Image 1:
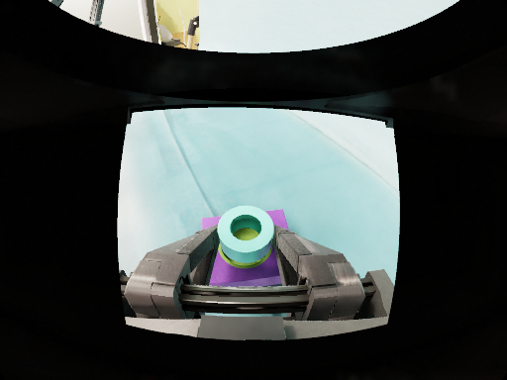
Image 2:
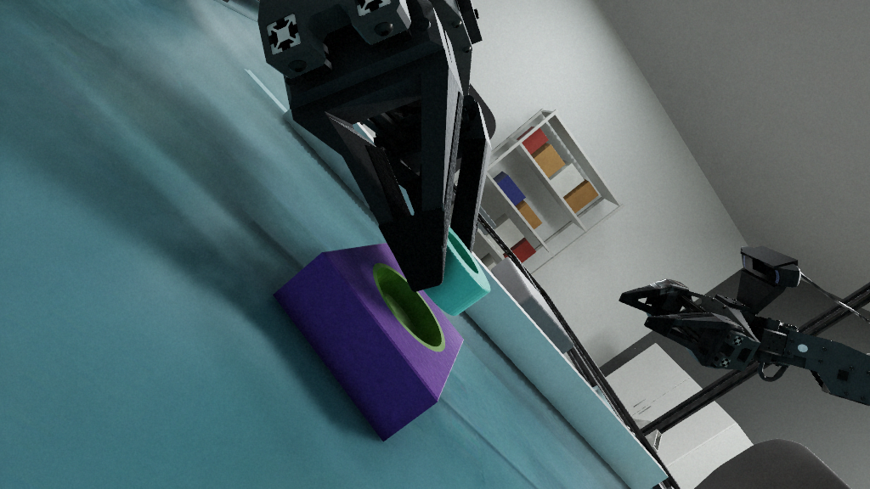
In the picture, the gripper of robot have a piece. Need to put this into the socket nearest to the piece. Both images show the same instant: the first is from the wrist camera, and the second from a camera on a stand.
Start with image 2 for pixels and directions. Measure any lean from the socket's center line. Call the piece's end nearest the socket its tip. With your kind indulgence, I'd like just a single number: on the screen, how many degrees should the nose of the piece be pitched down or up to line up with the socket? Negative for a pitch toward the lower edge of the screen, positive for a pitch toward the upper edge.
-2°
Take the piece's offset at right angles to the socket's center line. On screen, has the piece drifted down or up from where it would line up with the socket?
Up
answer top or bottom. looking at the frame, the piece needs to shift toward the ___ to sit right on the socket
bottom
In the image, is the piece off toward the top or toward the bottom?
Top
